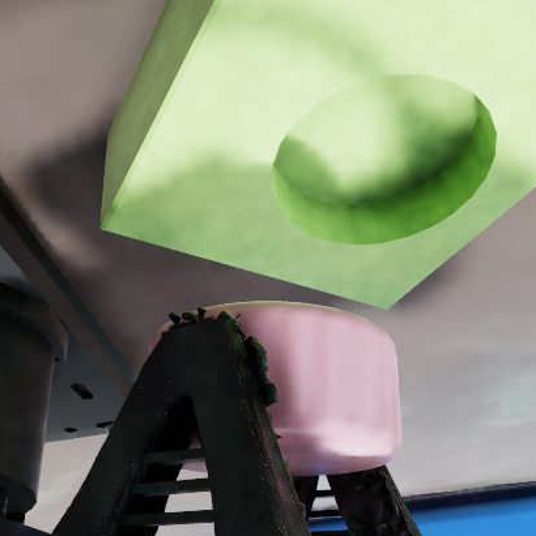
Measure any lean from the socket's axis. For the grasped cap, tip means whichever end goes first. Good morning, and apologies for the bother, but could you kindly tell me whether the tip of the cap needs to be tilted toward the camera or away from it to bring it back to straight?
Away

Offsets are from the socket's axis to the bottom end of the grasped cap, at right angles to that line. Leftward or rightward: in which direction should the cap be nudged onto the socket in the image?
Rightward

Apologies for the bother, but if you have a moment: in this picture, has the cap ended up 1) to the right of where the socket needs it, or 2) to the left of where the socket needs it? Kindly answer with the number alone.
2

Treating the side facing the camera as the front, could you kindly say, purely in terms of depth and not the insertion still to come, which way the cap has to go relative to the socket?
Toward the front

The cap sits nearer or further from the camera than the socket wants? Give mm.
Further, 6 mm.

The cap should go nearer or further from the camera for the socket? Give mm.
Nearer, 6 mm.

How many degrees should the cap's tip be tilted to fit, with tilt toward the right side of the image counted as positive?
-8°

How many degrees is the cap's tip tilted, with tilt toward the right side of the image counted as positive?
8°

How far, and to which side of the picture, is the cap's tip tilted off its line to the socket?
8° to the right
